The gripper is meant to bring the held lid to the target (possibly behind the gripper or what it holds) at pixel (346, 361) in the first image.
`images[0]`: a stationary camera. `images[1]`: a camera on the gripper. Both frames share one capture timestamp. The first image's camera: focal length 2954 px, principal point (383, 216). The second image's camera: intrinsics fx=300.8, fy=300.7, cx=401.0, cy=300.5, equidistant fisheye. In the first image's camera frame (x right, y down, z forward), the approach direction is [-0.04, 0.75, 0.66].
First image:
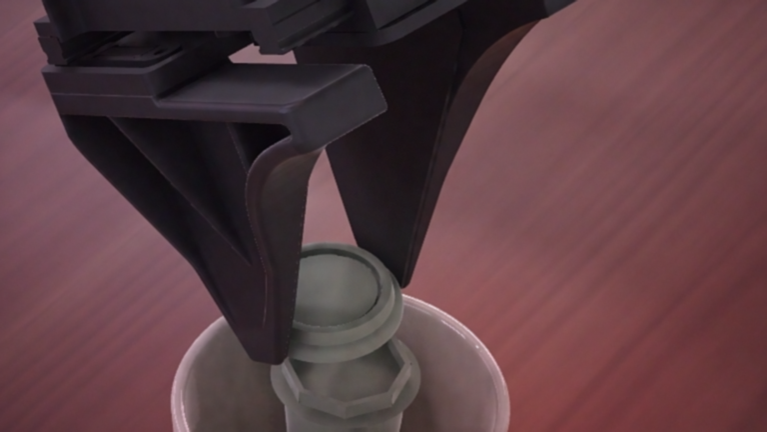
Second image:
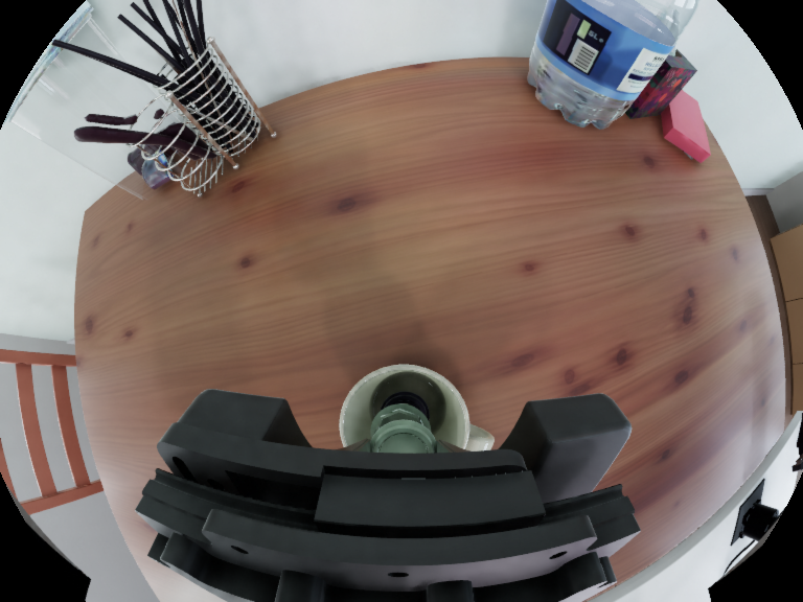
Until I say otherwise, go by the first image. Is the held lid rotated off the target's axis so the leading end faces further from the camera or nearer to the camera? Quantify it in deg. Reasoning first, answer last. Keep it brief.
Leading end at (326, 308)
10 mm back along its center line: (325, 277)
If it were straight, that would be at (327, 276)
The difference has a component of 0.7 px nearer to the camera
At about 2.93 px/mm, that's 0.7 / 2.93 = 0.2 mm
Its tail end leans asin(0.2 / 10) = 1° that way, so its leading end points further from the camera
Answer: 1 deg further
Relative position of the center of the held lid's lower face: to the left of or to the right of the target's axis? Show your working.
Leading end at (326, 308), target at (346, 361)
Gap along the axis ≈ 14.8 mm
Pushed straight on, it lands at (324, 354)
Its miss has a component of 22.0 px to the left
Scale that way ≈ 4.24 px/mm
Offset = 22.0 / 4.24 = 5.2 mm
Answer: Left
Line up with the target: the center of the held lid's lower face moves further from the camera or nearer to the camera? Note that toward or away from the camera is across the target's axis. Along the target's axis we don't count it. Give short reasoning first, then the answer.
The first image: leading end at (326, 308), target at (346, 361)
The second image: leading end at (403, 451), target at (400, 435)
Let g be the gap along the axis, d the offset away from the first image's camera, and s the offset to the right in the first image
s ≈ -5.2 mm
In the first image it looks 12.0 mm out along the axis: 0.72 g + 0.69 d = 12.0
In the second image it looks 8.4 mm out along the axis: 0.29 g + 0.81 d - 0.5 s = 8.4
Solving: g = 14.9 mm, d = 1.8 mm
Answer: Nearer
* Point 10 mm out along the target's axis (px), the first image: (347, 330)
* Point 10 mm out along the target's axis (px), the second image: (399, 440)
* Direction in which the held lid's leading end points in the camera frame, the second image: [0.00, 0.14, 0.99]
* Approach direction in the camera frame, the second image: [0.06, 0.16, 0.99]
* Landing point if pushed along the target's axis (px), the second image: (404, 443)
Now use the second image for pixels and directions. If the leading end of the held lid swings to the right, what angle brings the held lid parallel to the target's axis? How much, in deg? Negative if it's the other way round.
3
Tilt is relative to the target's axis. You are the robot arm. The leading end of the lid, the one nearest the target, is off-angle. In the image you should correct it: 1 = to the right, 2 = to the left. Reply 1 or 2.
1
